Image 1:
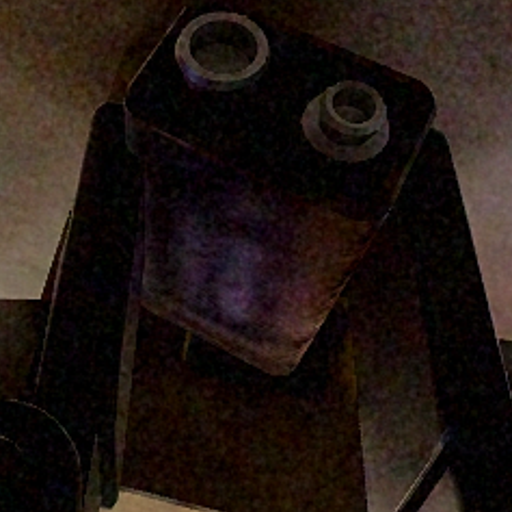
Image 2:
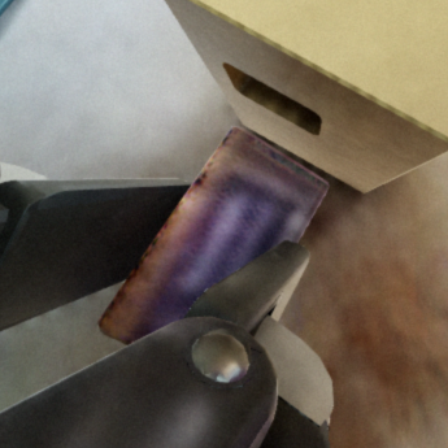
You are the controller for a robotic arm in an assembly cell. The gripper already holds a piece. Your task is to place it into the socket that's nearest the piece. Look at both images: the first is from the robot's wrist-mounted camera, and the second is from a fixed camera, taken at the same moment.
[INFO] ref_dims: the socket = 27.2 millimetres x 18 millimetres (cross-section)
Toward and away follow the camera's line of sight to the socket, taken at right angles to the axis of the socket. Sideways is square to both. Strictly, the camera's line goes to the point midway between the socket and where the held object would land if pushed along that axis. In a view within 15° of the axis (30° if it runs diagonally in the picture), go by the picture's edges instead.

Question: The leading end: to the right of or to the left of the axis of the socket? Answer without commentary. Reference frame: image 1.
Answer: left
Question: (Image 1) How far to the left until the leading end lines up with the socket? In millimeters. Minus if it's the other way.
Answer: -8.6
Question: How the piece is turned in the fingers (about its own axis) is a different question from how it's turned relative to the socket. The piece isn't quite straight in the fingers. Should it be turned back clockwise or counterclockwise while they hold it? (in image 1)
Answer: It should be turned back counterclockwise, 24 degrees.
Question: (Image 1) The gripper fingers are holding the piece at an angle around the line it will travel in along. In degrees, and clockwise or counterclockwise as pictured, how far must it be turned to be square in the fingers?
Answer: 24 degrees, counterclockwise
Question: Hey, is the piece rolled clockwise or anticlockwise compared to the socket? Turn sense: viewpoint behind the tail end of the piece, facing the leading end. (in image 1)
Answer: clockwise
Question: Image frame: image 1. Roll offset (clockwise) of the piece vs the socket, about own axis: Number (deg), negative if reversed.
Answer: 15
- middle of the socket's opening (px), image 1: [275, 334]
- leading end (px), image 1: [229, 292]
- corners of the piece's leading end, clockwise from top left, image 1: [177, 208], [335, 286], [286, 385], [121, 298]
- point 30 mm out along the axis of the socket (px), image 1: [315, 245]
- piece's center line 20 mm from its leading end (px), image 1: [246, 226]
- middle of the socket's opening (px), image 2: [274, 102]
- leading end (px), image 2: [279, 157]
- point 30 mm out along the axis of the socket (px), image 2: [206, 205]
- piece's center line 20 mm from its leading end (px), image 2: [233, 230]
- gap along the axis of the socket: 11.6 mm
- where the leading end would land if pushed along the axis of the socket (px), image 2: [303, 118]
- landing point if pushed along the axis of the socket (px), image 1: [221, 322]
